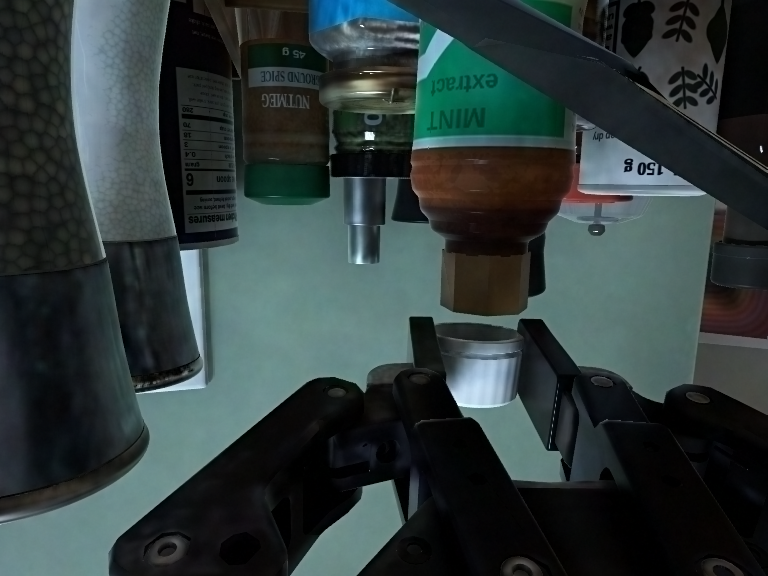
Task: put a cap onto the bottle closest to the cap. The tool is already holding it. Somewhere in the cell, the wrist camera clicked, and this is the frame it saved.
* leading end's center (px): (473, 331)
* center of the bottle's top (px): (483, 306)
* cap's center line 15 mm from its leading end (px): (470, 379)
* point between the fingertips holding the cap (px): (471, 347)
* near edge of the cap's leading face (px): (472, 342)
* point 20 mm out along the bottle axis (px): (480, 372)
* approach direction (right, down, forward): [0.01, -0.98, -0.18]
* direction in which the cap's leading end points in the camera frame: [0.04, -0.99, -0.13]
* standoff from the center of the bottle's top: 9 mm
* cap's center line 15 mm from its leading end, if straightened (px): (471, 379)
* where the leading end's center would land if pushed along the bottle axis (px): (475, 303)
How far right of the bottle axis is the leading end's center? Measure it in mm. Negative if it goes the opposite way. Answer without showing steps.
-2
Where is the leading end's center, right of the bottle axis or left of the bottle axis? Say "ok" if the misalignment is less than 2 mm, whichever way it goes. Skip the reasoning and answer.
left
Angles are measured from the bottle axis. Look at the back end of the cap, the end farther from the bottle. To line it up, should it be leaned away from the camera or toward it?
Away
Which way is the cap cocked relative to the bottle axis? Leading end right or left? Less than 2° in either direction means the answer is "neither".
neither
